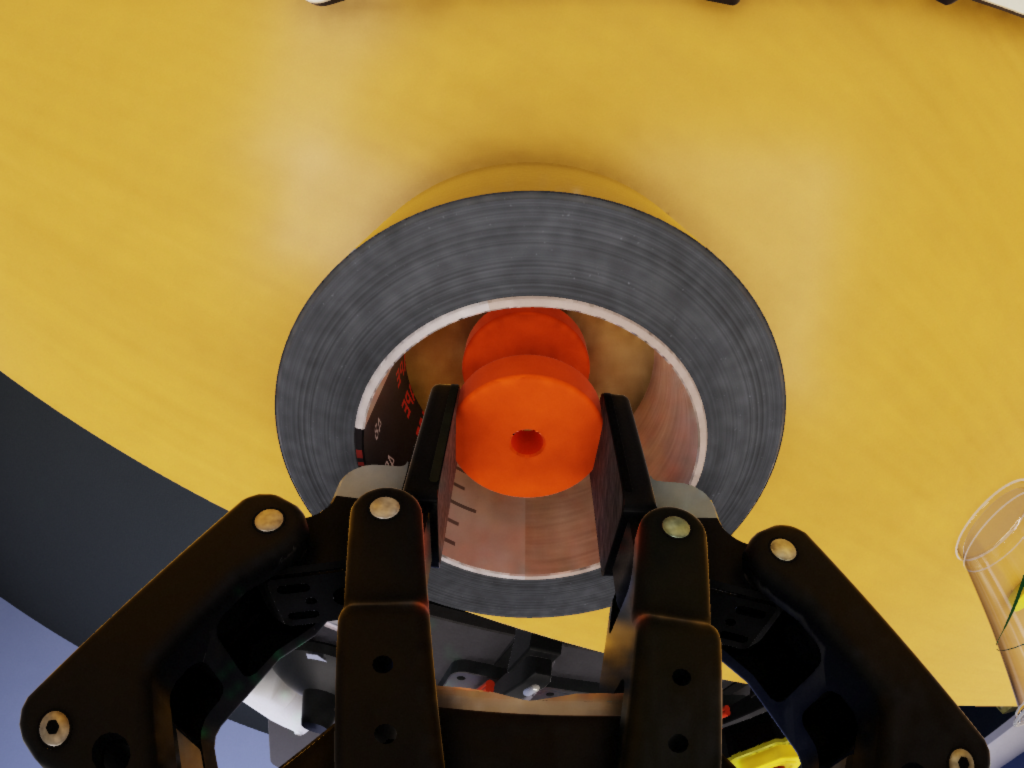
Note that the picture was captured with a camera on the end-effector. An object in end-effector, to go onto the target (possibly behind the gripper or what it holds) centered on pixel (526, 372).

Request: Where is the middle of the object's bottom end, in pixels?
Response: (527, 417)

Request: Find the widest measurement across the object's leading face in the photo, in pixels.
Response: 148 px

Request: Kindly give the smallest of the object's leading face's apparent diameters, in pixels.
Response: 119 px

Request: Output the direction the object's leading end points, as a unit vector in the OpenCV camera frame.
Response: [0.03, -0.54, 0.84]

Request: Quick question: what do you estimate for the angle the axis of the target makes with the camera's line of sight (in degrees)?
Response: 29 deg

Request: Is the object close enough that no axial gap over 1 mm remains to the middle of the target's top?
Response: no

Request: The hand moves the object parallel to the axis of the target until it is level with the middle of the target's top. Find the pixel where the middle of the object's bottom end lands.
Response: (527, 372)

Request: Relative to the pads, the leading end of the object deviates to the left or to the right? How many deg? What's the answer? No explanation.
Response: 0 deg
